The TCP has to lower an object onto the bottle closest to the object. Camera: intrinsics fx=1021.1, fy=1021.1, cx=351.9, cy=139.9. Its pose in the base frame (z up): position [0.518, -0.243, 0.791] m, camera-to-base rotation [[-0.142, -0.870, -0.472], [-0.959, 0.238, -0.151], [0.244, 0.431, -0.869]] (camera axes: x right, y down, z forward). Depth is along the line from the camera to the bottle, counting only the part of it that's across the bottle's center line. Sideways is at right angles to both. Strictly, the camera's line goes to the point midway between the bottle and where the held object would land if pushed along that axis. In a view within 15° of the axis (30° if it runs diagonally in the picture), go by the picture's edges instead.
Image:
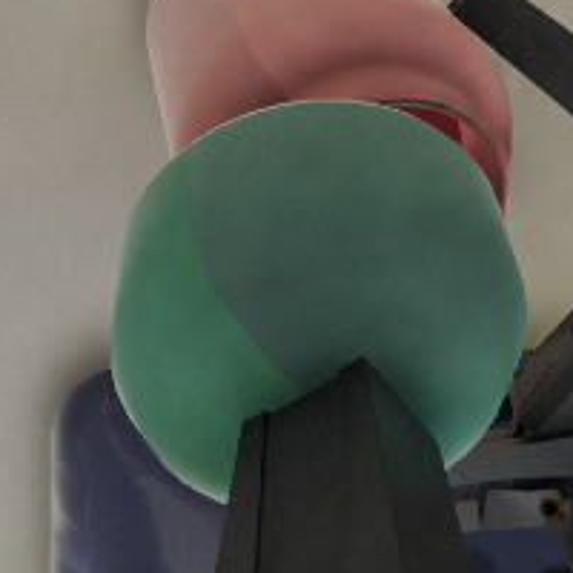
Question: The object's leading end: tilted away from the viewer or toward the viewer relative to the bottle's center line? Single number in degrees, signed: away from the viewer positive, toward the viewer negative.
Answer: -2

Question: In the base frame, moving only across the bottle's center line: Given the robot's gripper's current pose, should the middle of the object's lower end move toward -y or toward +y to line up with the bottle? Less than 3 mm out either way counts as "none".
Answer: -y

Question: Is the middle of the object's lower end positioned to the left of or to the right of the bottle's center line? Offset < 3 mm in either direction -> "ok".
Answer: Left

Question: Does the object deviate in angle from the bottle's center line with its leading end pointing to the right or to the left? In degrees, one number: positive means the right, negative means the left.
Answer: 9

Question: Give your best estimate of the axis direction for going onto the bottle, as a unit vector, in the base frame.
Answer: [0.00, 0.00, -1.00]

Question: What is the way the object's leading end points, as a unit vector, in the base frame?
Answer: [0.07, -0.15, -0.99]

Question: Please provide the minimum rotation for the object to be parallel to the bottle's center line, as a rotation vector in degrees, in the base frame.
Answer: [9, 4, 0]
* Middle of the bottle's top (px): (381, 217)
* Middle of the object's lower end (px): (311, 259)
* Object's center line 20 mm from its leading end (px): (319, 330)
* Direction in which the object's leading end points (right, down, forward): [-0.11, -0.52, 0.85]
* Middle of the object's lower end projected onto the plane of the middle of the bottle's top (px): (300, 231)
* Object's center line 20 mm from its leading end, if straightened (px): (335, 320)
